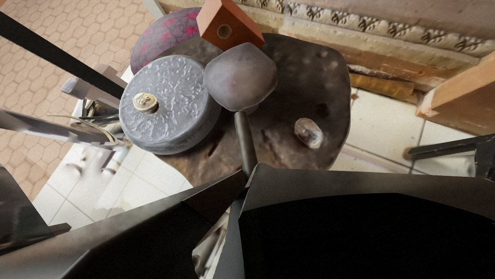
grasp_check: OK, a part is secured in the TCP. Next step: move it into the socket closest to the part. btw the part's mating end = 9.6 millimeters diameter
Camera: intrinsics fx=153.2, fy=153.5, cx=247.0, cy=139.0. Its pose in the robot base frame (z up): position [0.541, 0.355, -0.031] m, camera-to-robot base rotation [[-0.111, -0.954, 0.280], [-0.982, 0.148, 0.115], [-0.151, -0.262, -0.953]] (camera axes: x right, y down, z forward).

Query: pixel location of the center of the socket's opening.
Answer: [224, 31]

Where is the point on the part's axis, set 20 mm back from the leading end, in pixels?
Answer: [245, 141]

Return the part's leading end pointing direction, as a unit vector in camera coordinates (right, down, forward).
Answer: [-0.19, -0.92, 0.34]

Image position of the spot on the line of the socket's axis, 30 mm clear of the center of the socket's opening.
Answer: [232, 59]

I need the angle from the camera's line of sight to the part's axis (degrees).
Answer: 60

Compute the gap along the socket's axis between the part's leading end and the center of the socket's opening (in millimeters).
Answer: 76.7

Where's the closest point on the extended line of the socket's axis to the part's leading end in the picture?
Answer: [248, 111]

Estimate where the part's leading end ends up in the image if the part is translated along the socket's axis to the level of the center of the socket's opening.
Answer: [217, 33]

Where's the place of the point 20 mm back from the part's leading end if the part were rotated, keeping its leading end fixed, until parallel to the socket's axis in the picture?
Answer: [248, 141]

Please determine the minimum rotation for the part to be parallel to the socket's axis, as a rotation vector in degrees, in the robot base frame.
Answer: [1, -3, 4]

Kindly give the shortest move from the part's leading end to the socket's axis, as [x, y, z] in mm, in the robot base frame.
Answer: [1.0, -6.1, -0.4]

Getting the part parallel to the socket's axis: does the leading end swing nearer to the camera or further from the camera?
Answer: Nearer

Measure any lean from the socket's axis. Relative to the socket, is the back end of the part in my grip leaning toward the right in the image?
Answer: No

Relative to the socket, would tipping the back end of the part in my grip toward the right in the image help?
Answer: Yes
